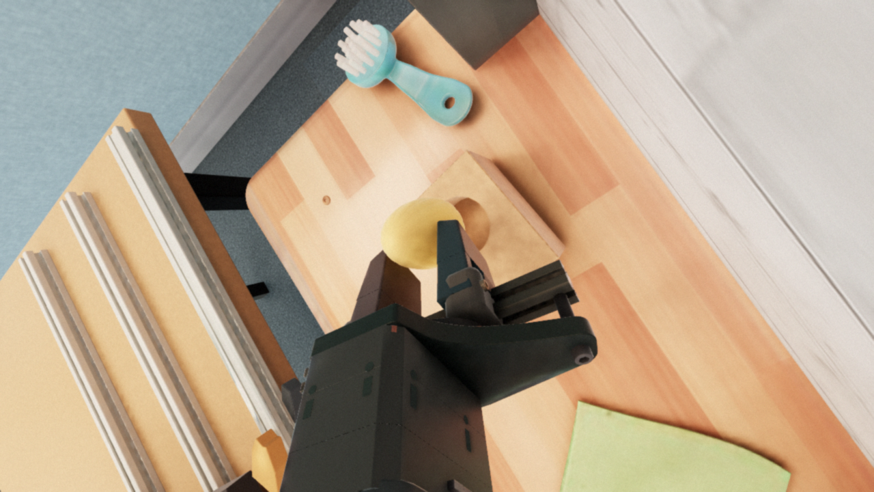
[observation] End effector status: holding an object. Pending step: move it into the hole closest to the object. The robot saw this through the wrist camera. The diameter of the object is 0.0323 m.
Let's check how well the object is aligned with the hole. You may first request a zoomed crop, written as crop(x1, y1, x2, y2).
crop(330, 100, 530, 300)
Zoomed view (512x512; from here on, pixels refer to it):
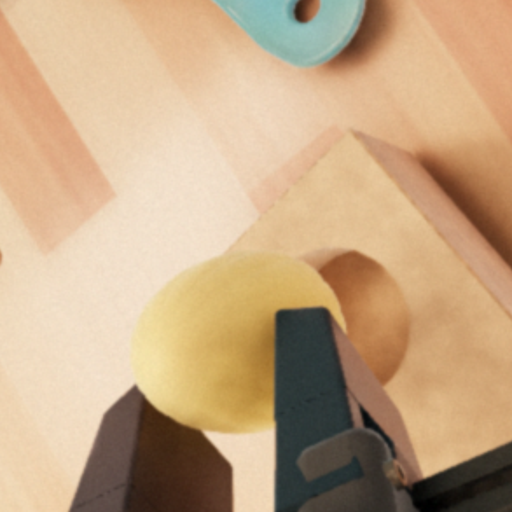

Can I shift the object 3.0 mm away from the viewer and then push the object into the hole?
No. That move goes the wrong way. Tilt the object's rear end 3 degrees away from the viewer, pivoting on its leading end. Shift the object 3.0 mm toward the viewer. Then push it straight in.
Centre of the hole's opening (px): [332, 326]
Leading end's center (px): [260, 339]
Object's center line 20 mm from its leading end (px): [220, 346]
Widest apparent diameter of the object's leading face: 178 px
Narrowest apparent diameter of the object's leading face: 167 px
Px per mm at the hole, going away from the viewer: 4.5
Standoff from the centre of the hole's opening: 32.0 mm
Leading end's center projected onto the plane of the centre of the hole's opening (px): [318, 328]
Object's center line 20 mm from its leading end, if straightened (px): [214, 347]
